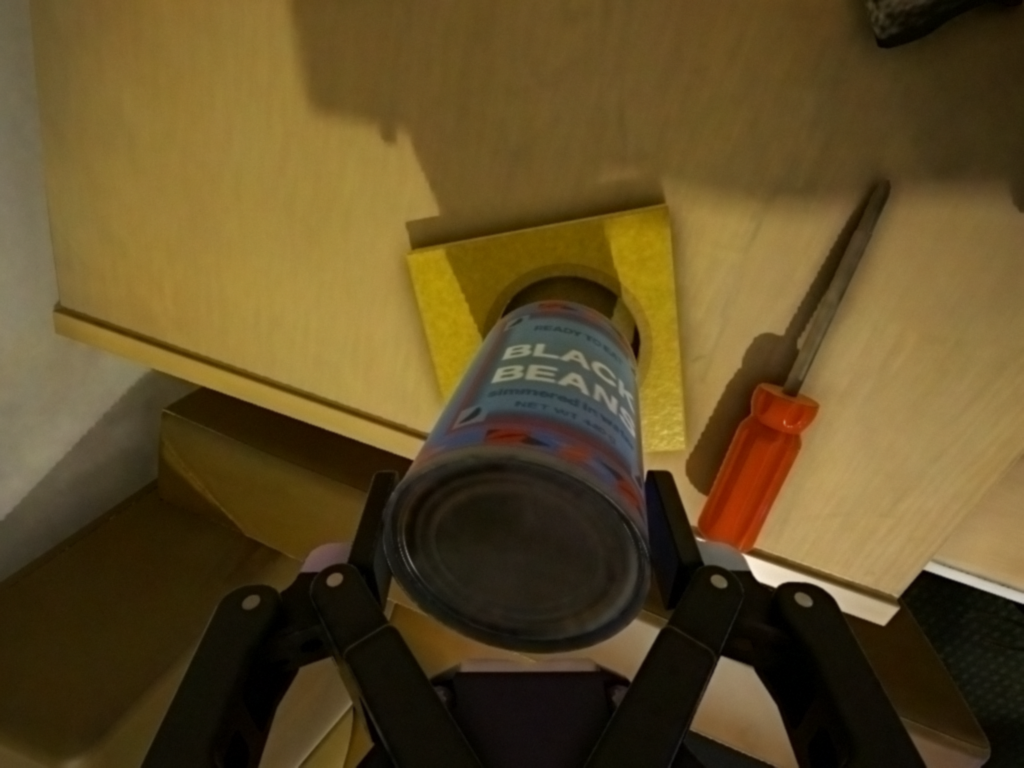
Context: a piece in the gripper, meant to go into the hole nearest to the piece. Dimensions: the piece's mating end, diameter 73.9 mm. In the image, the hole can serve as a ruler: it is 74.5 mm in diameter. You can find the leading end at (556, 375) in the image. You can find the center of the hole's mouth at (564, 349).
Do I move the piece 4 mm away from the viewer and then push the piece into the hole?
Not yet. That move goes the wrong way. Tilt the piece's back end 2 degrees to the left and 5 degrees toward the viewer, pivoting on its leading end. Shift the piece 4 mm toward the viewer. Then guide it straight in.
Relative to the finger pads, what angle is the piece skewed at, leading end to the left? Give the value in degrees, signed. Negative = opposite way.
-11
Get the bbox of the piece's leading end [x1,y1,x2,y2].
[479, 300, 637, 441]
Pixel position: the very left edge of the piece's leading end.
(480, 353)
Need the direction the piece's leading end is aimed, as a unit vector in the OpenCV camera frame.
[0.19, -0.47, 0.86]
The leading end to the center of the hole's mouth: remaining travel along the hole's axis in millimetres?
26 mm
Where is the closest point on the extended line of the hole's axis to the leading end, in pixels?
(558, 367)
